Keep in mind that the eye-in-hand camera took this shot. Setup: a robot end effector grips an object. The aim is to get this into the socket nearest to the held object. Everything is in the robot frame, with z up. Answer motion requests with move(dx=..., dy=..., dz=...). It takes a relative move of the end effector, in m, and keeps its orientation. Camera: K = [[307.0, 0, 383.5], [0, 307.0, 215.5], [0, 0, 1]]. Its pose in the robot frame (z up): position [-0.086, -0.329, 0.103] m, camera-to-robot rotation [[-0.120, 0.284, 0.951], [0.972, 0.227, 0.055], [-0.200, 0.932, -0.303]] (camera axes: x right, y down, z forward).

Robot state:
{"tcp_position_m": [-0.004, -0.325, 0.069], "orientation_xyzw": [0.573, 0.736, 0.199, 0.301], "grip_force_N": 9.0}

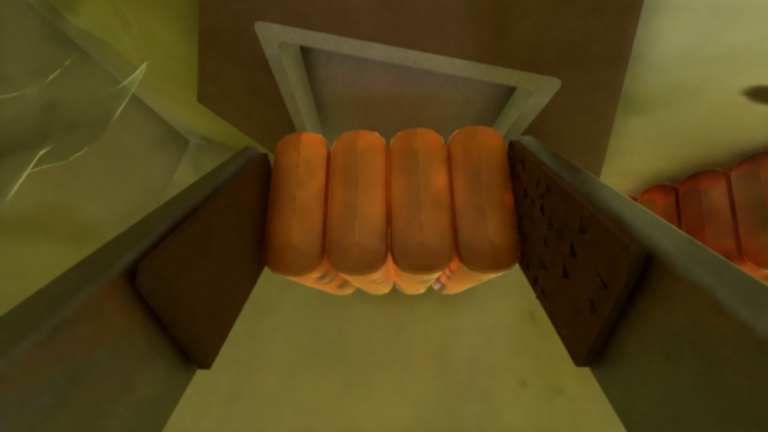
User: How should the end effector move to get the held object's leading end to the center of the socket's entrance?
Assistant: move(dx=-0.006, dy=-0.002, dz=-0.013)

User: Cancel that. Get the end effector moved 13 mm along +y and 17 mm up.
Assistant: move(dx=0.000, dy=0.013, dz=0.017)
